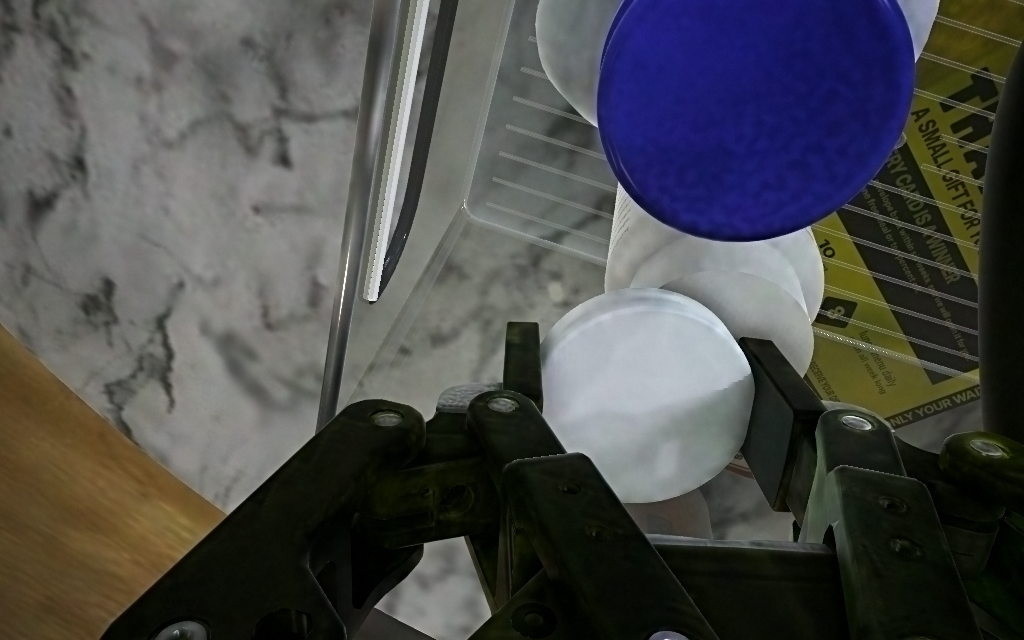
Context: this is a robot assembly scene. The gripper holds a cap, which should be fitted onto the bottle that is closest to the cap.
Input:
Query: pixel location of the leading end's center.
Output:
(634, 386)

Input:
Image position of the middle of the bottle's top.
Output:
(716, 349)

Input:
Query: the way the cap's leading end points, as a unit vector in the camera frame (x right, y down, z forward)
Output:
[0.00, -0.39, 0.92]

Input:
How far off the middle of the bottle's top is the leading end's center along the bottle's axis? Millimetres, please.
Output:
8.4 mm

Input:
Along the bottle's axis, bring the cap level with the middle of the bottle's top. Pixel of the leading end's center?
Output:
(636, 363)

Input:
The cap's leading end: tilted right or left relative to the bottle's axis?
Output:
Left

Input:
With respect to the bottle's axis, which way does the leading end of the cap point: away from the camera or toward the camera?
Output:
Away

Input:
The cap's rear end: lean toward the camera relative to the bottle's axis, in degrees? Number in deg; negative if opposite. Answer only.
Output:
10

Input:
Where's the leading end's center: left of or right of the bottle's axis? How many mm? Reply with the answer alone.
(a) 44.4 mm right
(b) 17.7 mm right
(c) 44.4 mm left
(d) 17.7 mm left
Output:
d

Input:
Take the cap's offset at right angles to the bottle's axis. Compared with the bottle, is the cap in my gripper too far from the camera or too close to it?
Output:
It's too far from the camera.

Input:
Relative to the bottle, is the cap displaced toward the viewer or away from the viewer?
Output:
Away from the viewer
